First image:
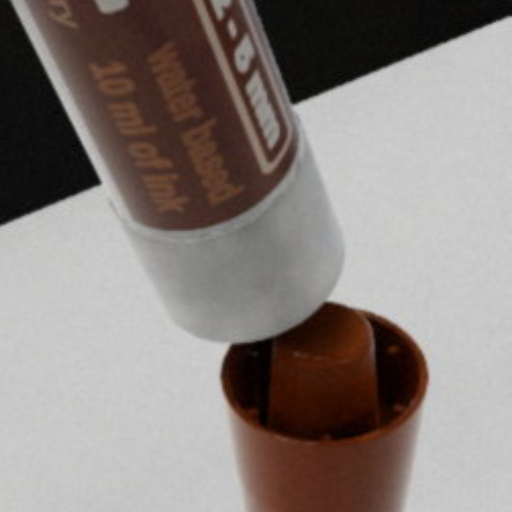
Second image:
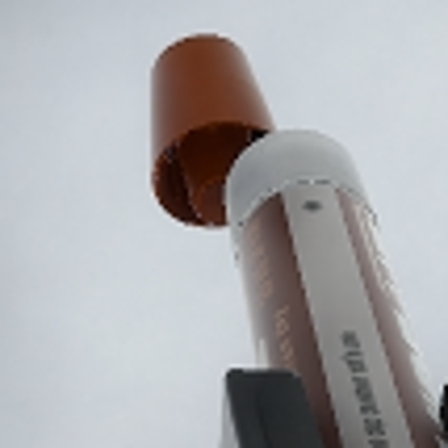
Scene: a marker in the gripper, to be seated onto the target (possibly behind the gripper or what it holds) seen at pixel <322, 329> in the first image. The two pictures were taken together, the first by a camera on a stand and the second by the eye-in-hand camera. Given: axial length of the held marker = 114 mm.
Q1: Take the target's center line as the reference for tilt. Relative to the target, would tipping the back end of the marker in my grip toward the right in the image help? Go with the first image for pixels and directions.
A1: Yes

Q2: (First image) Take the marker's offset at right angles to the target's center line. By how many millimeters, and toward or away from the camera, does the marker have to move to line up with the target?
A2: 6.2 mm toward the camera.

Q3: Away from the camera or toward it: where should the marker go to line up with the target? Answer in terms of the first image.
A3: Toward it

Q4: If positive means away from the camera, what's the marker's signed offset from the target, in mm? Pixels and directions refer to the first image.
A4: +6.2 mm

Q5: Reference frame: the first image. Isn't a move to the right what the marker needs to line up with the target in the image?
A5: Yes

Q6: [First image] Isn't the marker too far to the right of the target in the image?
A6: No

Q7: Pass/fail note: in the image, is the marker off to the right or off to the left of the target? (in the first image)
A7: Off to the left

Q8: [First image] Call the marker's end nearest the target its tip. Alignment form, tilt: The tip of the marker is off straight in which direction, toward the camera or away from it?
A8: The tip is off straight by 10° away from the camera.

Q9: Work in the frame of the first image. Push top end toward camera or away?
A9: away

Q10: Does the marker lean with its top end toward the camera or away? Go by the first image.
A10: toward
